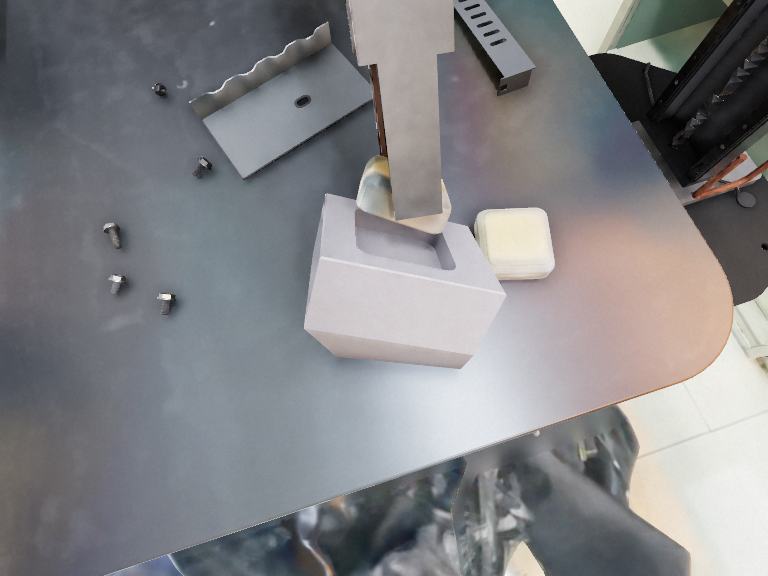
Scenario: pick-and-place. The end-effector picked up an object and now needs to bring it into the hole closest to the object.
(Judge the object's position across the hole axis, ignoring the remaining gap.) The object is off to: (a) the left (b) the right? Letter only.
a
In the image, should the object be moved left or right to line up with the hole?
Right
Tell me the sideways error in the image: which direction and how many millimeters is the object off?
Left, 5.1 mm
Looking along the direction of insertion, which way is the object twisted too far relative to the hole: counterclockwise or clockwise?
clockwise
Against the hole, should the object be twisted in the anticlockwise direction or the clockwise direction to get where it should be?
anticlockwise
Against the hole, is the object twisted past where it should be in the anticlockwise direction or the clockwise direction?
clockwise
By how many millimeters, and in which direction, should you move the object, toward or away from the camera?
18.9 mm toward the camera
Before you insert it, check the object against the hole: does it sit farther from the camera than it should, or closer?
Farther
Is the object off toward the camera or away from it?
away
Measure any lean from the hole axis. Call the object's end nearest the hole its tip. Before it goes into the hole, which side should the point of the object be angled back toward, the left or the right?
It should be angled back toward the right.
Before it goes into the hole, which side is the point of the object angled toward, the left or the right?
It's angled toward the left.
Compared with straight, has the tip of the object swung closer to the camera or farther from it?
closer
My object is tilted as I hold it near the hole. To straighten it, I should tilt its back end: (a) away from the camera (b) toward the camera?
b
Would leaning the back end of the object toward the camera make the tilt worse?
No
